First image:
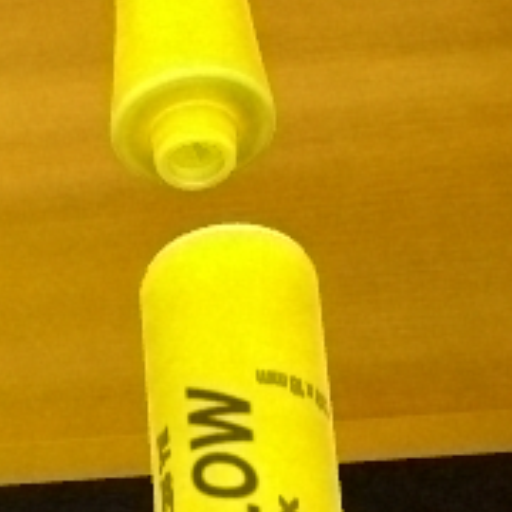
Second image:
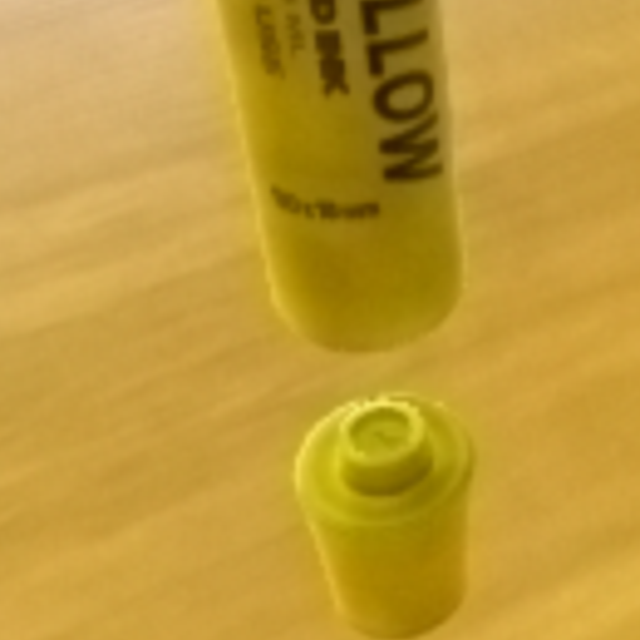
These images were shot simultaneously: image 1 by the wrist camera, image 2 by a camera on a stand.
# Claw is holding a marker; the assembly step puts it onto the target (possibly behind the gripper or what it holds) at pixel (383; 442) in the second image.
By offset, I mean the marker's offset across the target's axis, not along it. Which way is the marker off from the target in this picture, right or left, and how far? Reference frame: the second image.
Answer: Right, 1 mm

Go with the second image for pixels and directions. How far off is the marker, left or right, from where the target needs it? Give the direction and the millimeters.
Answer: 1 mm right

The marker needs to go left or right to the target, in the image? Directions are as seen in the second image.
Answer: Left

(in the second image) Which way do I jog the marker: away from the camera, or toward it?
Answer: toward
